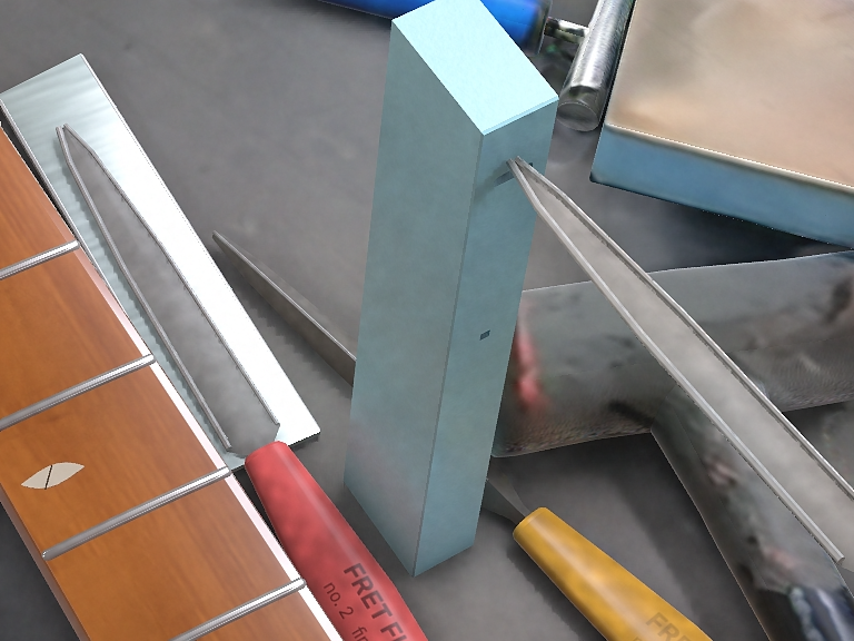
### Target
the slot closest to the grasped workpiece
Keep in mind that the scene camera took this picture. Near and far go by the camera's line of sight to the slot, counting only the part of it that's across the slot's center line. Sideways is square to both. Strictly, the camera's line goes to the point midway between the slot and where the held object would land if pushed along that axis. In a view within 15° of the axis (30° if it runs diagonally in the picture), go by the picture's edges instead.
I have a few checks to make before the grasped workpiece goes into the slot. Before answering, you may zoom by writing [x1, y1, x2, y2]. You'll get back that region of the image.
[460, 70, 670, 280]
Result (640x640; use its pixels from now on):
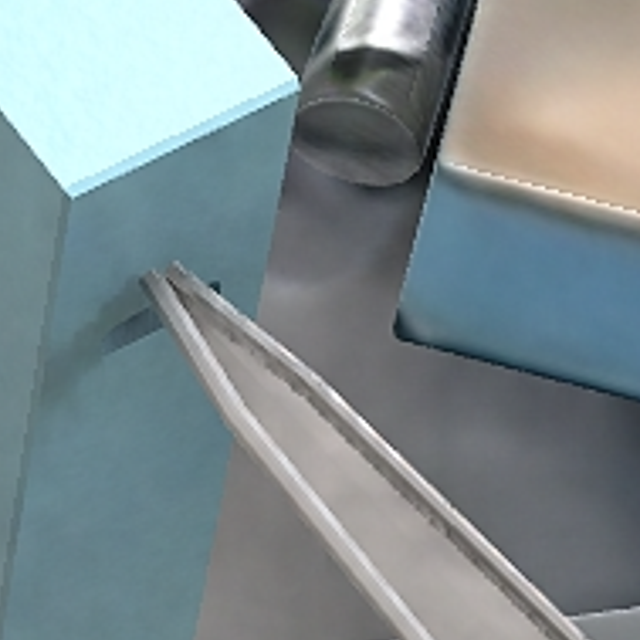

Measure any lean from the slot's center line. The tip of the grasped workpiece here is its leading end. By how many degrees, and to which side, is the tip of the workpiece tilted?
3.3° to the left

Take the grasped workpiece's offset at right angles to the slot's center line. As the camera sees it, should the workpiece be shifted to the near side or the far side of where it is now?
the far side

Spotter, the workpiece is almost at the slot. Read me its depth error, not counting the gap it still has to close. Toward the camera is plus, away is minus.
+5.3 mm

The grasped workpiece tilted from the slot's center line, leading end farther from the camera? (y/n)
Yes

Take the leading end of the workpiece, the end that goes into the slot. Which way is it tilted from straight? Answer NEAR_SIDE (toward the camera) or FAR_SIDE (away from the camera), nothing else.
FAR_SIDE

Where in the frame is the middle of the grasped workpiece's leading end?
[157, 273]

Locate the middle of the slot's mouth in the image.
[161, 313]

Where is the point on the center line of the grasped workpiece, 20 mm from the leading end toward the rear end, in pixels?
[363, 497]

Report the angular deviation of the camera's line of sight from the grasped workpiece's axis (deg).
58.2 deg

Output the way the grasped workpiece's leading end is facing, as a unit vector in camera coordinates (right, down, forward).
[-0.56, -0.66, 0.51]

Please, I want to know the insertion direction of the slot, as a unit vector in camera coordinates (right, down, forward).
[-0.55, -0.72, 0.42]

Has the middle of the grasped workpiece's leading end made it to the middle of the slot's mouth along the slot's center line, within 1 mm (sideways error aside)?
Yes

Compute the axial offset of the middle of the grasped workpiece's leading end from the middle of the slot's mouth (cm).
0.05 cm

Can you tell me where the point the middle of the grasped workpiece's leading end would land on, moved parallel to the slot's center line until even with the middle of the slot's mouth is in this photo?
[153, 267]
